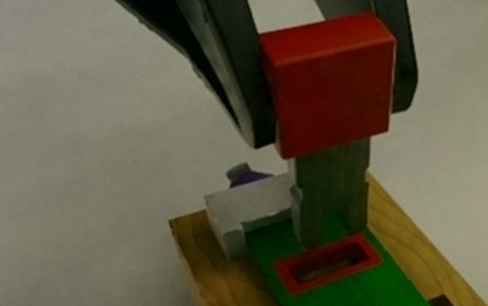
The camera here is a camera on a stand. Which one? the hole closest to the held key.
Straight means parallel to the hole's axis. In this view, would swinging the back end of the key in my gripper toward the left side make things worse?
No

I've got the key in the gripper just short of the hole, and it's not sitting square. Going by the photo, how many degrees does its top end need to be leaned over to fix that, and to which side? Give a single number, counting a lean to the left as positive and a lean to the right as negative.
2°

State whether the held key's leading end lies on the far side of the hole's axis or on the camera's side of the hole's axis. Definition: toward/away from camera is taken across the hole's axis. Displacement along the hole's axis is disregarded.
far side

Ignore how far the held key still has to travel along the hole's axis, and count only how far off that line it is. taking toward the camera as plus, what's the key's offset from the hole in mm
-2.8 mm

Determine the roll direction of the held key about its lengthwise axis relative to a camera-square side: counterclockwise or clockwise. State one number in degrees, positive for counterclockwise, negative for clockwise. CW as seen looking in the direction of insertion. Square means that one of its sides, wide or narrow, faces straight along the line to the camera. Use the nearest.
22

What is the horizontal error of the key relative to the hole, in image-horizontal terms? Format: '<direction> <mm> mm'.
right 1.2 mm

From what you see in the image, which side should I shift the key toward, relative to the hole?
The left

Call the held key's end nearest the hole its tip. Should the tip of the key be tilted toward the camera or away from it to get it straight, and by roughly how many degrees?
Toward the camera, 10°

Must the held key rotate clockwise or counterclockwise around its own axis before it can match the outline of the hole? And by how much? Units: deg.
counterclockwise, 2 degrees
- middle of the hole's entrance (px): [327, 262]
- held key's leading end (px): [331, 238]
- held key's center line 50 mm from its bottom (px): [326, 46]
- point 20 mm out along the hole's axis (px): [320, 192]

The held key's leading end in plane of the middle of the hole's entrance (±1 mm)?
no
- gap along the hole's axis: 4.6 mm
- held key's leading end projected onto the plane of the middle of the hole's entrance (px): [332, 253]
